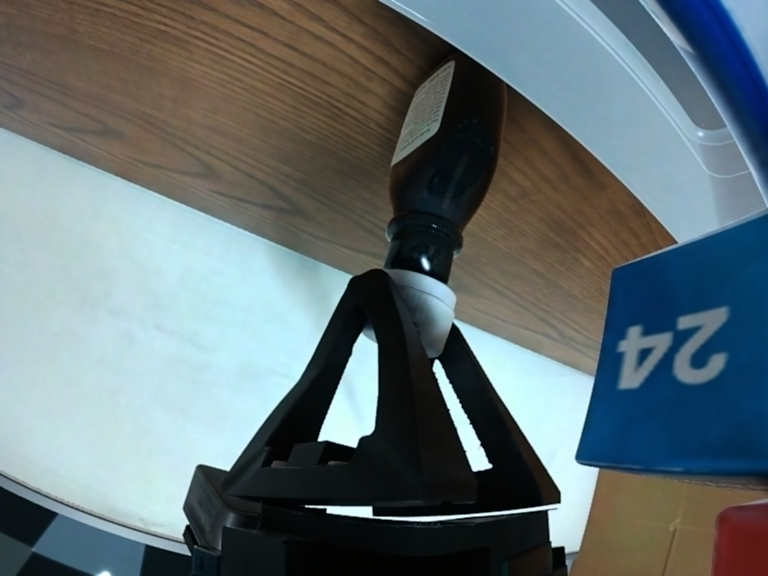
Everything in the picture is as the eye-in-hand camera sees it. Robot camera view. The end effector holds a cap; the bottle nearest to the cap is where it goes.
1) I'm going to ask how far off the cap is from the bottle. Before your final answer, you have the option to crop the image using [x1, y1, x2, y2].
[340, 220, 480, 360]
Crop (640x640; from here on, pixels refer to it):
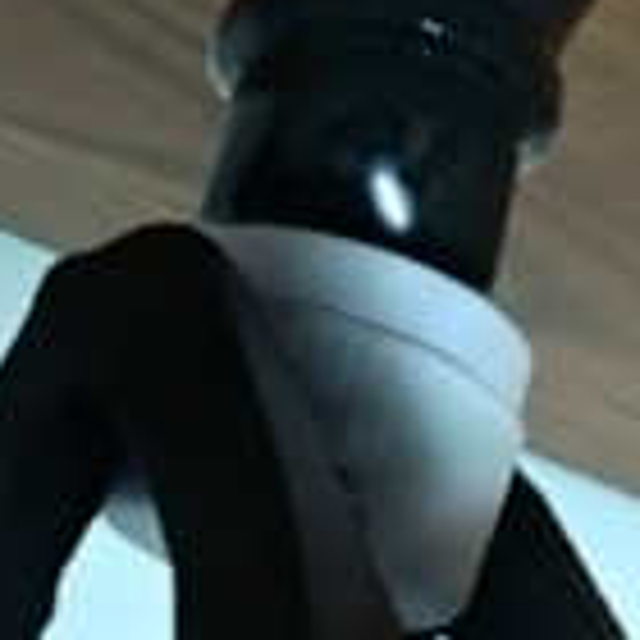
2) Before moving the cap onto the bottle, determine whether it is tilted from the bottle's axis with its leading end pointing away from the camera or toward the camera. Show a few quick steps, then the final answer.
Leading end at [352, 312]
10 mm back along its center line: [315, 430]
If it were straight, that would be at [322, 433]
The difference has a component of 1.0 px toward the camera
At about 3.48 px/mm, that's 1.0 / 3.48 = 0.3 mm
Its back end leans asin(0.3 / 10) = 2° that way, so its leading end points away from the camera
Answer: away
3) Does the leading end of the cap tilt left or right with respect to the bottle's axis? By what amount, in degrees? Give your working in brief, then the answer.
Leading end at [352, 312]
10 mm back along its center line: [315, 430]
If it were straight, that would be at [322, 433]
The difference has a component of 8.1 px left
At about 13.18 px/mm, that's 8.1 / 13.18 = 0.6 mm
Its back end leans asin(0.6 / 10) = 3° that way, so its leading end points right
Answer: 3° right
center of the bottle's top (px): [341, 267]
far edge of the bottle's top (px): [330, 316]
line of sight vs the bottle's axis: 69°
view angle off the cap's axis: 69°
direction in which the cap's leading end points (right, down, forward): [0.31, -0.89, 0.33]
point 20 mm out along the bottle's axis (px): [281, 509]
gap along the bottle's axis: 3.5 mm
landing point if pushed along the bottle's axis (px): [362, 271]
